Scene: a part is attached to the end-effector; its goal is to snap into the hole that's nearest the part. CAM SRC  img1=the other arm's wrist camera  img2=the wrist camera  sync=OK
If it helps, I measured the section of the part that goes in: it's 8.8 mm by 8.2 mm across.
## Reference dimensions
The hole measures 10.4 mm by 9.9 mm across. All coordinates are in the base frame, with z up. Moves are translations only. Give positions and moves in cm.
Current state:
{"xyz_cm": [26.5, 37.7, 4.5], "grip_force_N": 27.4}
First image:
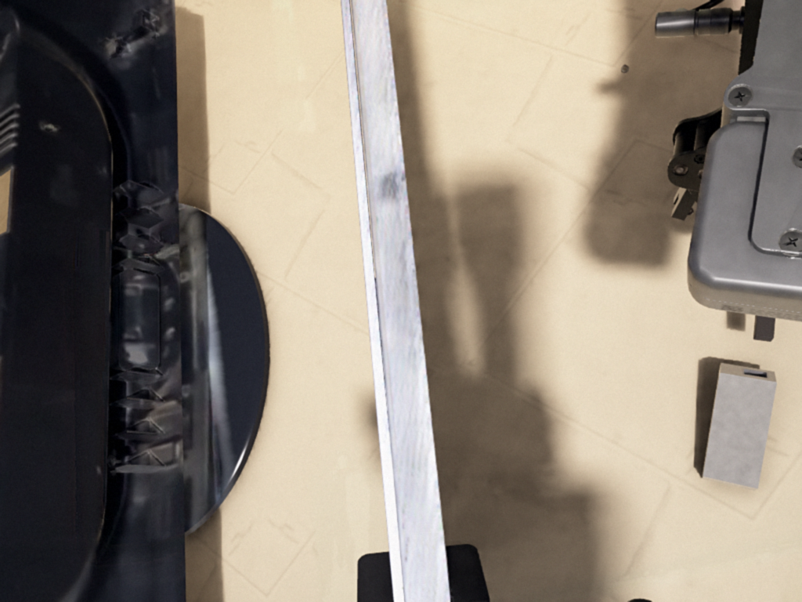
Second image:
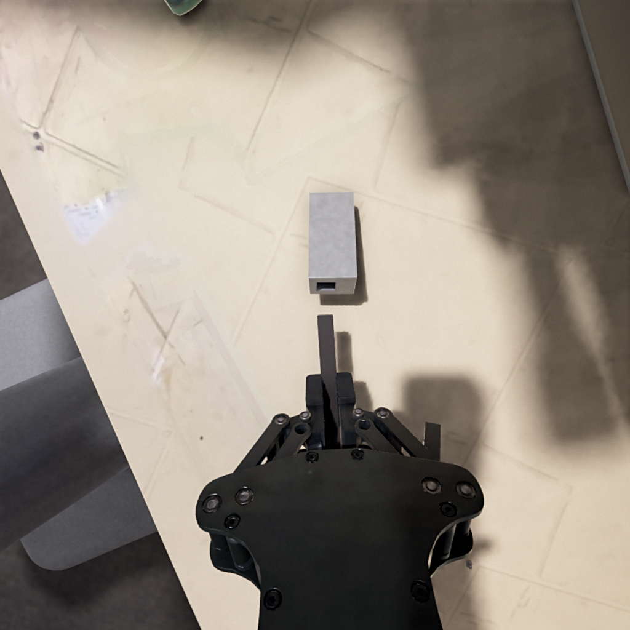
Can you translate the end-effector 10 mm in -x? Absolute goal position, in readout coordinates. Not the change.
[25.5, 37.7, 4.5]
